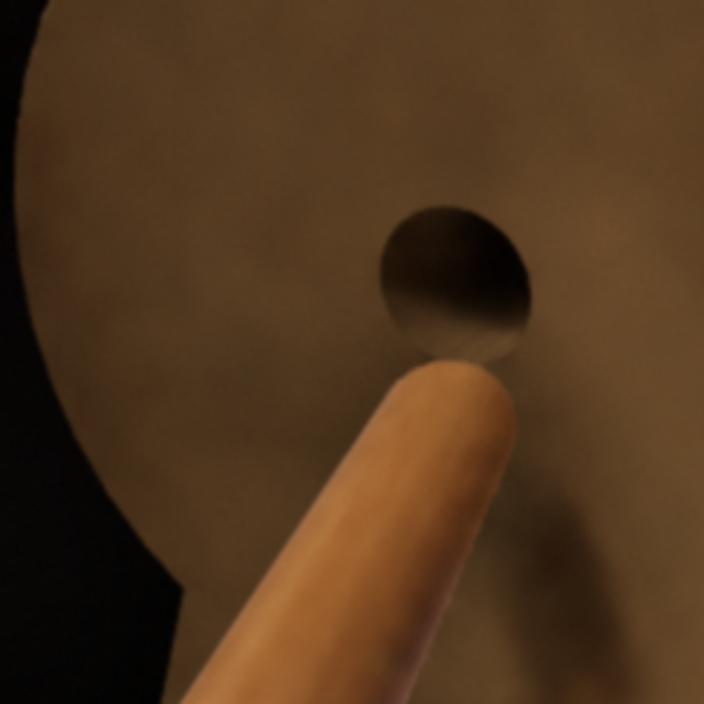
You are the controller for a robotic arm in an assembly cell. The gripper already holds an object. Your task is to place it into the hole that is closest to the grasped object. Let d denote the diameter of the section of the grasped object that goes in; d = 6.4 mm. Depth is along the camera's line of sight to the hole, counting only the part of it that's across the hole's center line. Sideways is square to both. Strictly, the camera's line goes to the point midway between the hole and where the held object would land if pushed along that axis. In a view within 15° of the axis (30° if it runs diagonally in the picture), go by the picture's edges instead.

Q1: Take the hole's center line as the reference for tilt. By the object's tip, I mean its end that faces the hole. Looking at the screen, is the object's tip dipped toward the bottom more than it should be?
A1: No
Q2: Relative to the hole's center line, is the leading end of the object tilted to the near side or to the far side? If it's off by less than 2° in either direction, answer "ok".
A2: Far side
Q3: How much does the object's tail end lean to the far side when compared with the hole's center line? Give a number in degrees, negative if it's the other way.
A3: -12.3
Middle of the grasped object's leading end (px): (455, 413)
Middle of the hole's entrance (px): (454, 286)
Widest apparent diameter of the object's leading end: 136 px
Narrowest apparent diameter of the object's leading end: 124 px
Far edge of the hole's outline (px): (399, 330)
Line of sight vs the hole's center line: 34.8°
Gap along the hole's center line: 5 mm
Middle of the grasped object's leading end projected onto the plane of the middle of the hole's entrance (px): (514, 364)
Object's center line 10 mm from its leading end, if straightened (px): (324, 521)
